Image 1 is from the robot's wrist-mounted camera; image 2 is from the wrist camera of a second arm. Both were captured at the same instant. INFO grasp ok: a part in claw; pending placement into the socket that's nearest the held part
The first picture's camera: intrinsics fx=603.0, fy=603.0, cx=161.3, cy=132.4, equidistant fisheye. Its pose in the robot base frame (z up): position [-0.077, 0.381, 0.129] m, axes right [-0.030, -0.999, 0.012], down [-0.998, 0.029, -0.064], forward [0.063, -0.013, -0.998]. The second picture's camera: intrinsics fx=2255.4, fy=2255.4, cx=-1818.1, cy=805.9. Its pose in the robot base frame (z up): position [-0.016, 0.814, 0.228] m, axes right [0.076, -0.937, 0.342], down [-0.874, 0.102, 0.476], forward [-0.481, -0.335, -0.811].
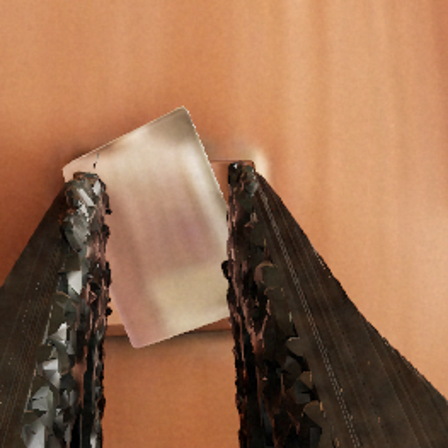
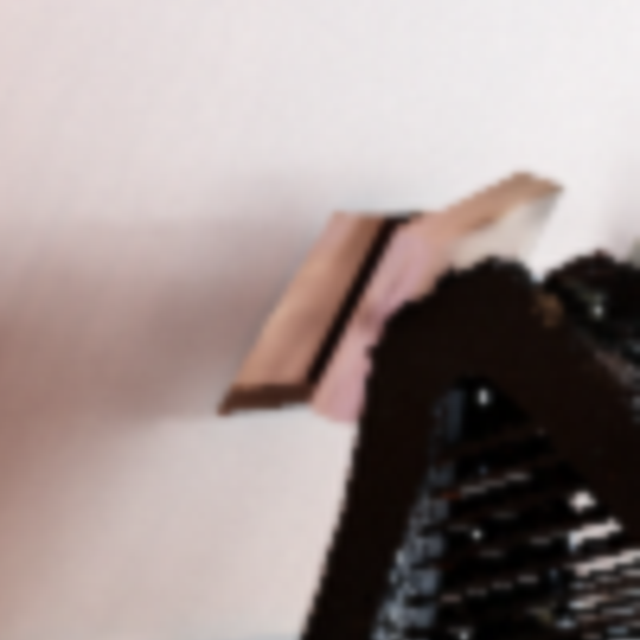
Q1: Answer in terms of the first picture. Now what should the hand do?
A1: Tilt the part's tail end 7 degrees up in the image, pivoting on its leading end. Move the part 4 mm down in the image. Then slide it straight in.
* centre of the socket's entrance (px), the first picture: (161, 248)
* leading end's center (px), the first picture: (160, 226)
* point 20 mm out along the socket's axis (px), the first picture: (163, 266)
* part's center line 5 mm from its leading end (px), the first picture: (159, 233)
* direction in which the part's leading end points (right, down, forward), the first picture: [0.01, -0.06, 1.00]
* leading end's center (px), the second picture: (409, 294)
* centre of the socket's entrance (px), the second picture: (343, 310)
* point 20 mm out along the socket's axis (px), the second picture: (496, 351)
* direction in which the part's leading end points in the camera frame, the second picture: [-0.31, -0.58, 0.75]
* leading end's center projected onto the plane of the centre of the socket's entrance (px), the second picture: (358, 281)
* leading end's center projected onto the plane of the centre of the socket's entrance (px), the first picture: (159, 223)
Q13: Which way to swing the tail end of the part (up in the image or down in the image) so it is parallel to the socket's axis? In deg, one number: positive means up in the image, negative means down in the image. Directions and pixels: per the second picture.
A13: 7
